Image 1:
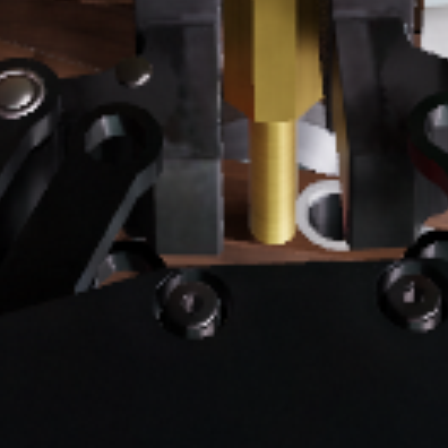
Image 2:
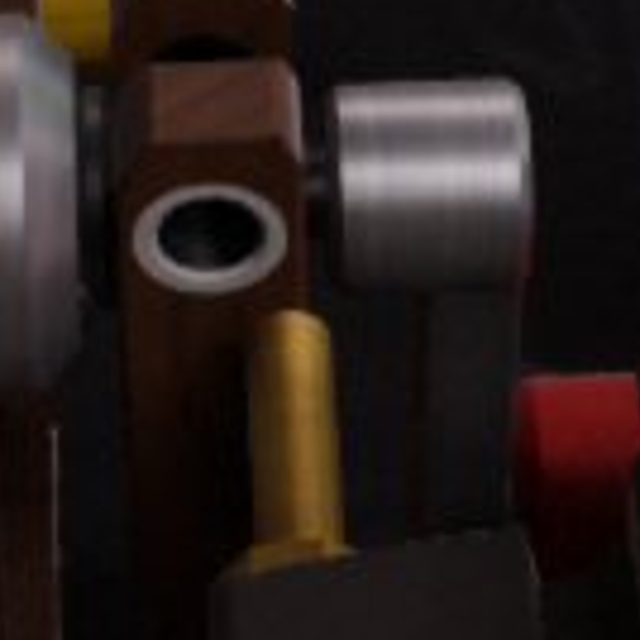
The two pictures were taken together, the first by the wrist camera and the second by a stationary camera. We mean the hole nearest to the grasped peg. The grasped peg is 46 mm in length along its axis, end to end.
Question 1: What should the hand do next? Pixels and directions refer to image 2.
Move the grasped peg 4.3 mm to the left and 6.5 mm toward the viewer. Then guide it straight in.
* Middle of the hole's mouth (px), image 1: (336, 215)
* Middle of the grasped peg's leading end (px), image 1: (273, 230)
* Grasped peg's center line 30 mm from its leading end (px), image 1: (272, 7)
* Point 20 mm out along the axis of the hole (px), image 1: (341, 71)
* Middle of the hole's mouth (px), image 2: (209, 238)
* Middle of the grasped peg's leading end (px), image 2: (287, 328)
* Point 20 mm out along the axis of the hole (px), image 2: (220, 497)
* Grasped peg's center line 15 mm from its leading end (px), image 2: (298, 523)
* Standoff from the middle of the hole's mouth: 1.6 mm
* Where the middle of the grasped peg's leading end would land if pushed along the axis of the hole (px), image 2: (285, 309)
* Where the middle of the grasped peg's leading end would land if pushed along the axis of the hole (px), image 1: (273, 241)
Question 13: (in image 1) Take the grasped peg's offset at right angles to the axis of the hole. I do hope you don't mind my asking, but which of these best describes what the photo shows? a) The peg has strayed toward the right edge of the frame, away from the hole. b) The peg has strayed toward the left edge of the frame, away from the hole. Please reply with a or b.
b
